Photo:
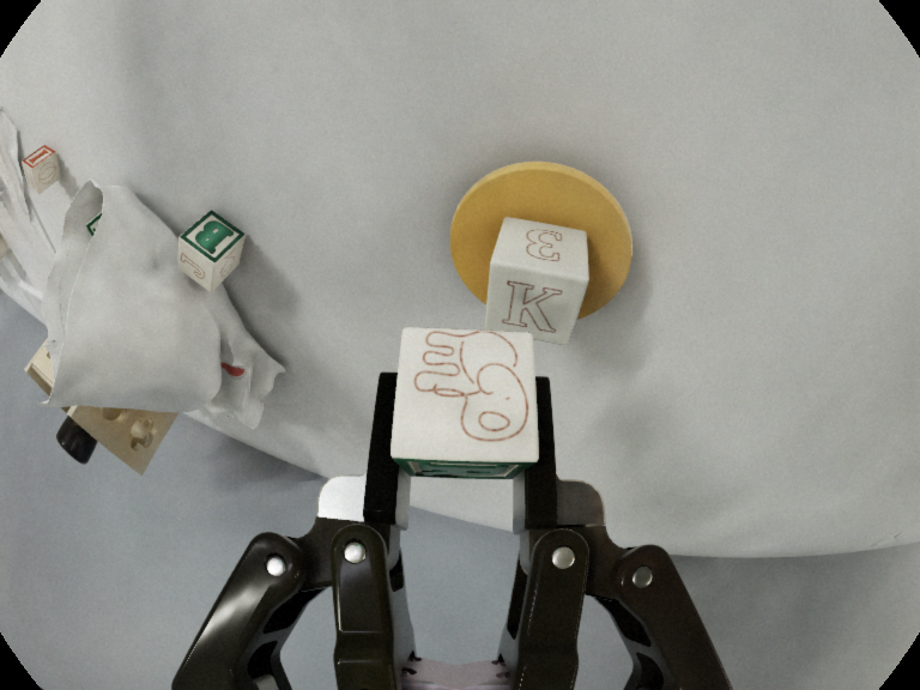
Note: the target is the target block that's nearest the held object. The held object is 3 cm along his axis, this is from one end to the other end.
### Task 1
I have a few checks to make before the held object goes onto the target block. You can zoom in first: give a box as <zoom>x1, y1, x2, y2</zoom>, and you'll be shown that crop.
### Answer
<zoom>330, 160, 680, 510</zoom>
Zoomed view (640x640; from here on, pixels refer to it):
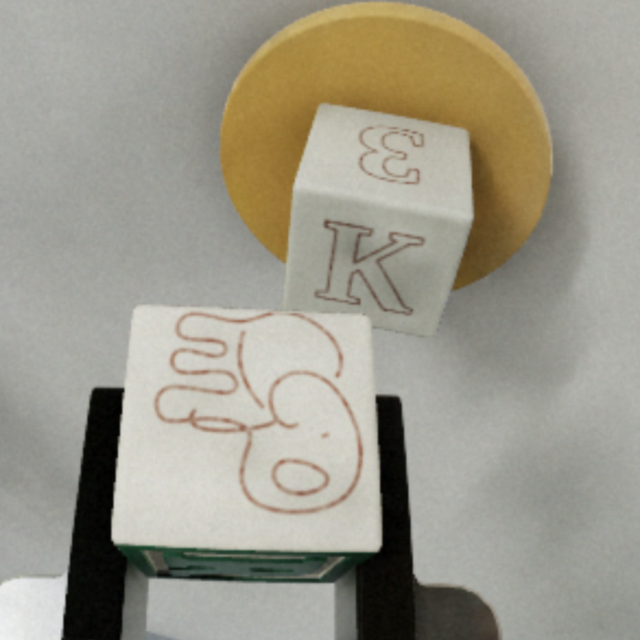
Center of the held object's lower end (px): [247, 357]
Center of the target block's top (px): [370, 269]
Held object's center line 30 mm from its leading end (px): [241, 566]
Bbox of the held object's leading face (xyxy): [132, 299, 372, 400]
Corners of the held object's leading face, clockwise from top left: [132, 299], [372, 310], [333, 400], [151, 392]
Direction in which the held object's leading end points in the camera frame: [0.03, -0.89, 0.46]
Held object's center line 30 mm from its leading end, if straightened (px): [189, 543]
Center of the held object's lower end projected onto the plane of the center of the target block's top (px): [284, 234]
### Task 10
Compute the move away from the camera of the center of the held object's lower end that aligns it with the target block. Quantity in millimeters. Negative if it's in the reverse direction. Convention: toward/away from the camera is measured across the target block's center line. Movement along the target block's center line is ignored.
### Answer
+4
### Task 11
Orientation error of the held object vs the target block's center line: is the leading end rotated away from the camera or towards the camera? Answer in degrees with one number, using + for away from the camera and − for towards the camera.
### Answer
-14
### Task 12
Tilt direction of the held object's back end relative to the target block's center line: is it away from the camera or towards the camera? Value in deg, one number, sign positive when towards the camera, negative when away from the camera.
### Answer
-14
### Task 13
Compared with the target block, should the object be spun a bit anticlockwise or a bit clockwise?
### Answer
anticlockwise
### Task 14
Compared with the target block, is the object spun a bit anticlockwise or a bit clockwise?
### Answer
clockwise
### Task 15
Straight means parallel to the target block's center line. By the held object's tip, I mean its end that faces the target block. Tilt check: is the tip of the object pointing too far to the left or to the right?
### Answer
left
